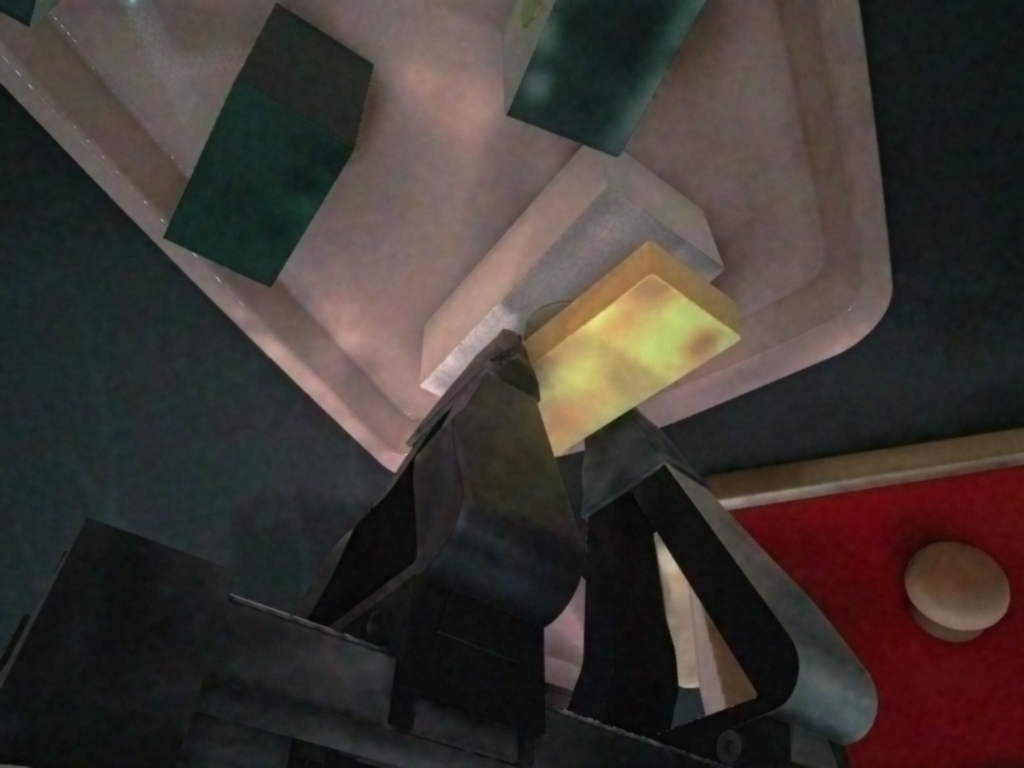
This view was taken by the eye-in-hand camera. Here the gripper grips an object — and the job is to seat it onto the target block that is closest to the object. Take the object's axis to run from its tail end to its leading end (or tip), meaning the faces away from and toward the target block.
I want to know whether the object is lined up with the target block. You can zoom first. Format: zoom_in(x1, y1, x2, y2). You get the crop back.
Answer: zoom_in(400, 100, 840, 540)
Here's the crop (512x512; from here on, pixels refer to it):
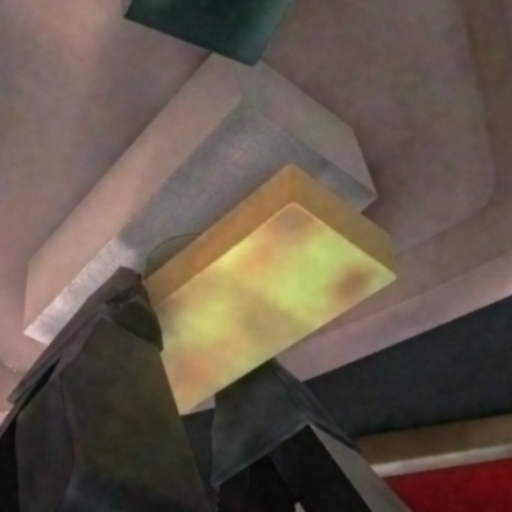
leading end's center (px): (193, 311)
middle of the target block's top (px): (190, 274)
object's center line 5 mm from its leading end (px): (192, 331)
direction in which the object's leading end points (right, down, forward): [0.09, -0.76, 0.64]
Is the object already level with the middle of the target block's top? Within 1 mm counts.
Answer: no
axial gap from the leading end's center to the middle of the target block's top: 10.9 mm
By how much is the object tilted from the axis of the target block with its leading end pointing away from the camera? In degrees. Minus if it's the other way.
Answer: -4
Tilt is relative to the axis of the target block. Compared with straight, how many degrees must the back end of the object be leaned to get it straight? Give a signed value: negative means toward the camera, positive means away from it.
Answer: -4°
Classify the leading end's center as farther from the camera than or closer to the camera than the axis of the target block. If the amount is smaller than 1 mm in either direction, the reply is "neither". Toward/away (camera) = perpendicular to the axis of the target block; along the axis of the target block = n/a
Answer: neither
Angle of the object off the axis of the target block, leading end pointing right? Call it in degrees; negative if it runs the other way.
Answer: +7
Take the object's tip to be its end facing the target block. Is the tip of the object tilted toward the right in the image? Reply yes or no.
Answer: yes
